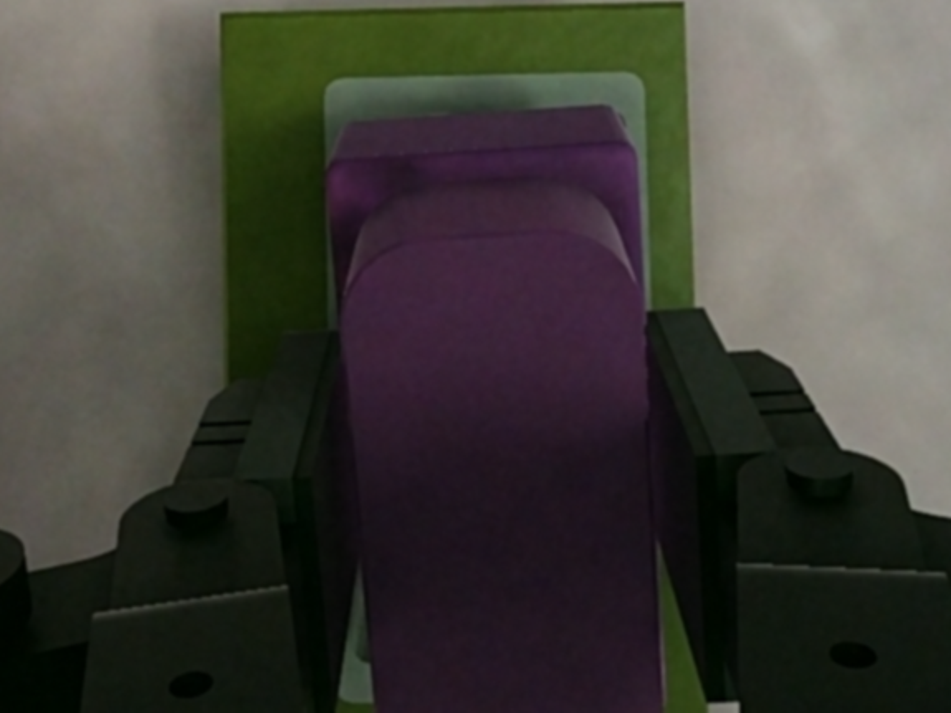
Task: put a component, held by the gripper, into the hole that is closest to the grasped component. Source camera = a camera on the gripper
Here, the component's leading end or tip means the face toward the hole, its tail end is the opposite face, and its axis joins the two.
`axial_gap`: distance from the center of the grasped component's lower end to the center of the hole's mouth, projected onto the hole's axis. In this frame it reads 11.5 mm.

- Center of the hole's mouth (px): [490, 384]
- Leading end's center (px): [496, 379]
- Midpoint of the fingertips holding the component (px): [499, 431]
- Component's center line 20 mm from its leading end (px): [500, 457]
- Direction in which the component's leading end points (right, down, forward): [0.06, -0.19, 0.98]
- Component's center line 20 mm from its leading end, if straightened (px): [502, 407]
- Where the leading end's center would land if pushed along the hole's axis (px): [493, 366]

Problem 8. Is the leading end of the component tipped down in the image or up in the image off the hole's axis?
Up

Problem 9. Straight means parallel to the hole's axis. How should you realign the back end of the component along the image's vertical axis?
Tilt it up

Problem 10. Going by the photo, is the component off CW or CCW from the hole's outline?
It's off 3° CCW.

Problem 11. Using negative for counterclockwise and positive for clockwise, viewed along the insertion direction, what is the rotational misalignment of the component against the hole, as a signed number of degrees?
-3°

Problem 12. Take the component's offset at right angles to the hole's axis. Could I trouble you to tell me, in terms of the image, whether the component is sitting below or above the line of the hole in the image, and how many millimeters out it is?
Above, 2 mm
